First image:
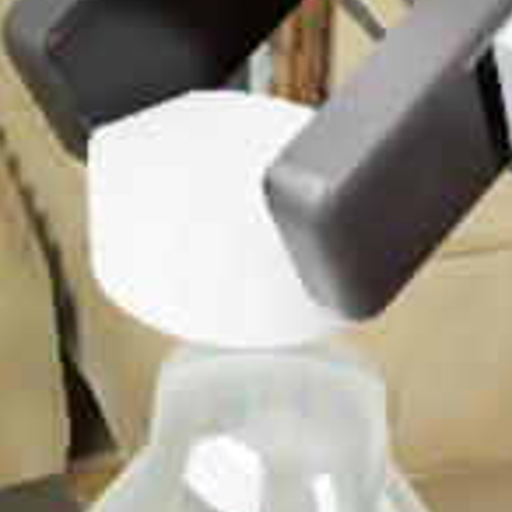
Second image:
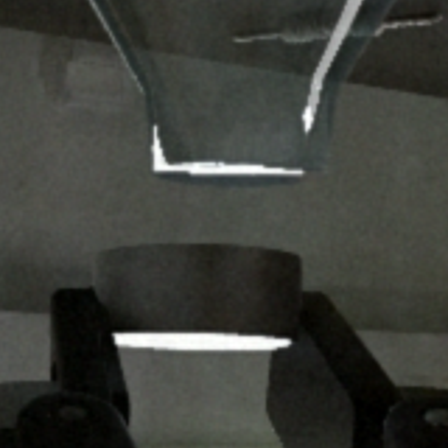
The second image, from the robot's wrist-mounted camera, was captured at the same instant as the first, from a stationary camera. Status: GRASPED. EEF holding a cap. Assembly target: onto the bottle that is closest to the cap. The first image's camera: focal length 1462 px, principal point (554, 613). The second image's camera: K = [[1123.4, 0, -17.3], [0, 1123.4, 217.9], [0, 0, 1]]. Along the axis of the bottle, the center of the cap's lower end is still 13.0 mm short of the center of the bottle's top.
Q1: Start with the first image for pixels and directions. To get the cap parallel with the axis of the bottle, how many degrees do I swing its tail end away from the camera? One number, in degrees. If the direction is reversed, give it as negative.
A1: -2.3
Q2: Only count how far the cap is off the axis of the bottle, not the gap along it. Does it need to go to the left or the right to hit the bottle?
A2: right
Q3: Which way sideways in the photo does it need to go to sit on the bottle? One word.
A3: right
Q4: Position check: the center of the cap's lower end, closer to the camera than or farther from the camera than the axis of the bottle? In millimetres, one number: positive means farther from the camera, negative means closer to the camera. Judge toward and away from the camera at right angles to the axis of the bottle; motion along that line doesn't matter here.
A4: 4.6
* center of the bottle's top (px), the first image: (273, 388)
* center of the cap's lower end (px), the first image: (237, 264)
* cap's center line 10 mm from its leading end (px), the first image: (241, 180)
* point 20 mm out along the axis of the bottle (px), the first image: (279, 236)
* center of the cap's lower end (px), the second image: (196, 259)
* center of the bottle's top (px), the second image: (238, 173)
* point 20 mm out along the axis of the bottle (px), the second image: (237, 309)
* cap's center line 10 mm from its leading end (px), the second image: (195, 328)
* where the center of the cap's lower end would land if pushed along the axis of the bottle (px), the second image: (197, 171)
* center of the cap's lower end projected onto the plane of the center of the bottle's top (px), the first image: (235, 360)
